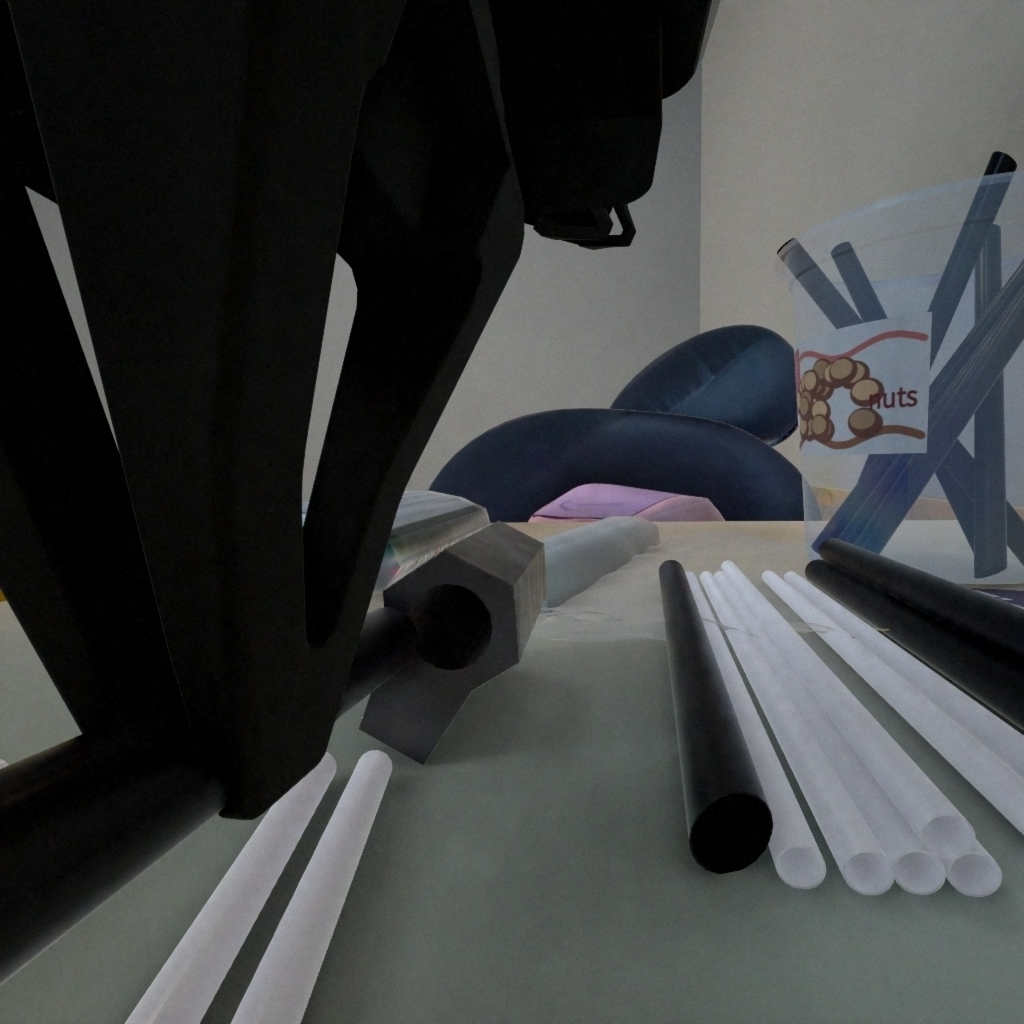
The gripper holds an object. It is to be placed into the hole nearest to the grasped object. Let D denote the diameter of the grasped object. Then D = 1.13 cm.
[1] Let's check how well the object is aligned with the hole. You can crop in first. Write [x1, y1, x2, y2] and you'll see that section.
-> [270, 480, 550, 760]
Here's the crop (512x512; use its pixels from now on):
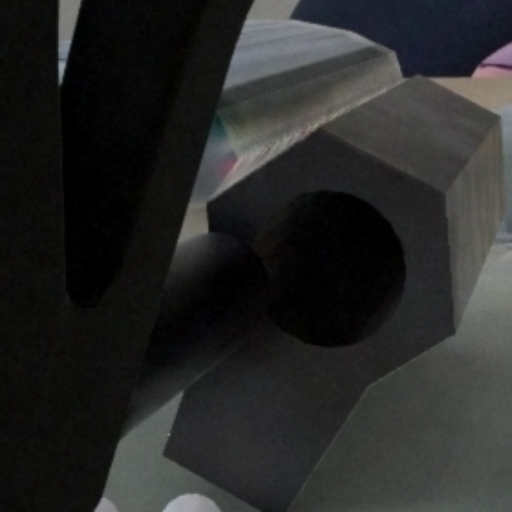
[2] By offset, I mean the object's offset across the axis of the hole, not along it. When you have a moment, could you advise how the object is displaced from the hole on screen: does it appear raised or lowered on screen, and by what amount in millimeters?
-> Lowered, 1.7 mm
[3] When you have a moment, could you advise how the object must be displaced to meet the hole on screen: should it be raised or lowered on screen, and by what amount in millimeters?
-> Raised, 1.7 mm
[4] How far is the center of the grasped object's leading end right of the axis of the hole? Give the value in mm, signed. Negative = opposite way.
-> -10.5
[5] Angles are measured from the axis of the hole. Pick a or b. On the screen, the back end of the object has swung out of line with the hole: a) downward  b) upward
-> b
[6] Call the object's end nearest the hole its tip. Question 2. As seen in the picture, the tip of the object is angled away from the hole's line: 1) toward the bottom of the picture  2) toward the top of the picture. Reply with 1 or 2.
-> 1
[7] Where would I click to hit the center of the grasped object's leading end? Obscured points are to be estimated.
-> [214, 291]
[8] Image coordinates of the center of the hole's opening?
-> [327, 269]
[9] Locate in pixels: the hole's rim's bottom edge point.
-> [327, 348]
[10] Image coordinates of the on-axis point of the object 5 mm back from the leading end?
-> [195, 302]
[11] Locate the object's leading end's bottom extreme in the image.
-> [213, 350]
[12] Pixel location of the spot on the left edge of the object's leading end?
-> [158, 288]
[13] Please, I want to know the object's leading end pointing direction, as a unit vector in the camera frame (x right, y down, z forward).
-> [0.14, 0.01, 0.99]
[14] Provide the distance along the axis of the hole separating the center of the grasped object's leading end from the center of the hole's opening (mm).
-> 3.0 mm
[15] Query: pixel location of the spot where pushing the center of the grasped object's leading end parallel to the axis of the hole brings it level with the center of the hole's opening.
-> [225, 282]
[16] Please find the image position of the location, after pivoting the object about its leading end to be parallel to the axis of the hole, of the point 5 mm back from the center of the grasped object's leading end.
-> [194, 306]
